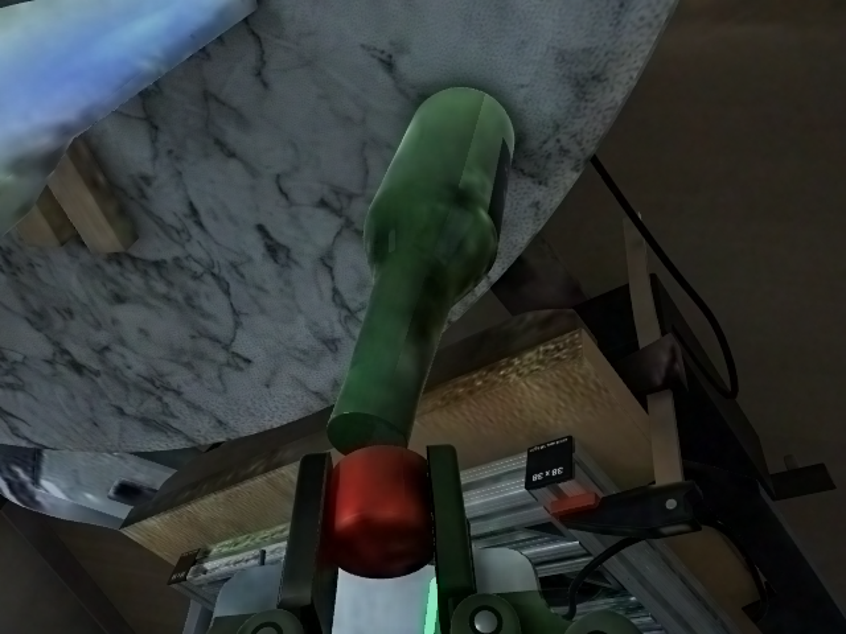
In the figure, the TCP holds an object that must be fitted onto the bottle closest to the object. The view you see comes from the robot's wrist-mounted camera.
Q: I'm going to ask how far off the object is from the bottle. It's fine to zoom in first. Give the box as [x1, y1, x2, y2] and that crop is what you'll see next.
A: [240, 364, 510, 634]
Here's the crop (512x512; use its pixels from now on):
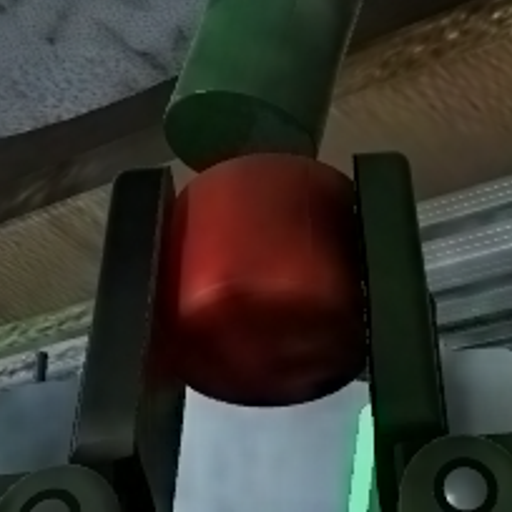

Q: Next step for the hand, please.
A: Swing the object's tail end 12 degrees left and 8 degrees away from the camera, pivoting on its leading end. Move the object 6.7 mm left and 2.2 mm away from the camera. Then guide it straight on.

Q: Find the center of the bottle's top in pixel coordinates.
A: (239, 143)

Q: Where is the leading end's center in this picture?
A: (271, 219)

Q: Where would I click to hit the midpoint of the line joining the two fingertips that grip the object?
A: (270, 207)

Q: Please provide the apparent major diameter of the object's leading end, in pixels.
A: 198 px

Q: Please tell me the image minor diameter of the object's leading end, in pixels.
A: 128 px

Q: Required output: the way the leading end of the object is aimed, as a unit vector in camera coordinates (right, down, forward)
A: [-0.06, -0.59, 0.80]

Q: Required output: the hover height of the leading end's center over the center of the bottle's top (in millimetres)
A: 11.1 mm

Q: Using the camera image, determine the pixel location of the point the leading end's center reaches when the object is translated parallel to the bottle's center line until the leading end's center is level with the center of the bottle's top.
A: (290, 148)
